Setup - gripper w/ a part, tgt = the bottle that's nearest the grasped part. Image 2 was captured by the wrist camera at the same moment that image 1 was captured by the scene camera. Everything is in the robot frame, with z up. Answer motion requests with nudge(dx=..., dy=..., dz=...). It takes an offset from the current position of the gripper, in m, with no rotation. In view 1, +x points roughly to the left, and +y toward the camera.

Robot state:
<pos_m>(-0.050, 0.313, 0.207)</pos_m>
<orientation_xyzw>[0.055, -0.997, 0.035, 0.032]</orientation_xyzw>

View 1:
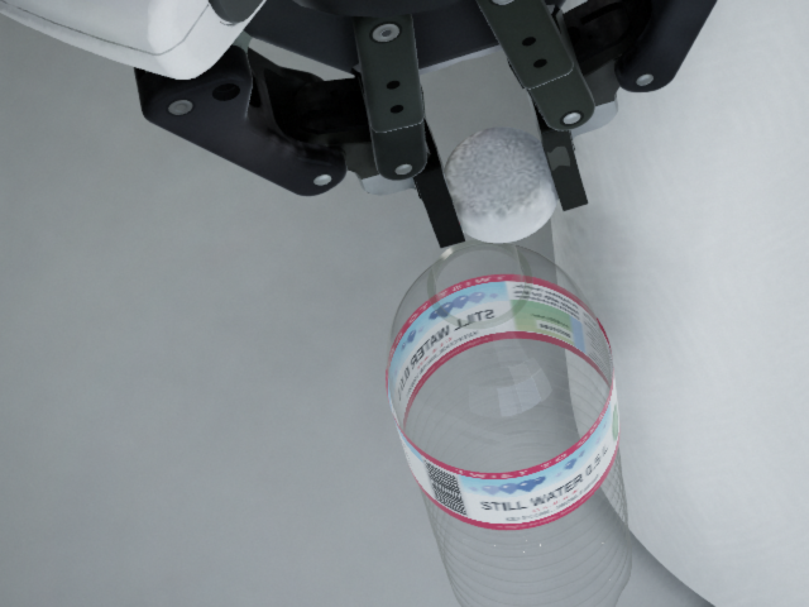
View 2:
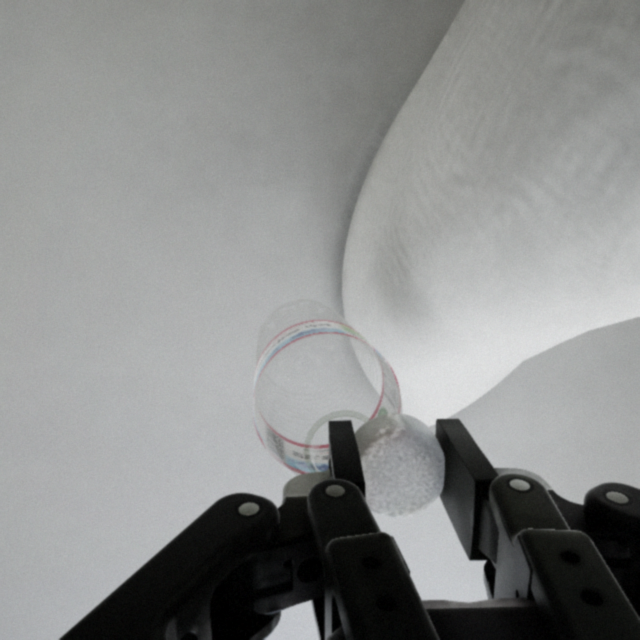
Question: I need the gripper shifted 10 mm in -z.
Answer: nudge(dx=0.000, dy=0.000, dz=-0.010)

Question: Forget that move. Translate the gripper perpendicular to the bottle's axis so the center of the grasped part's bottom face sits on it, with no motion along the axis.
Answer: nudge(dx=0.010, dy=0.009, dz=0.000)
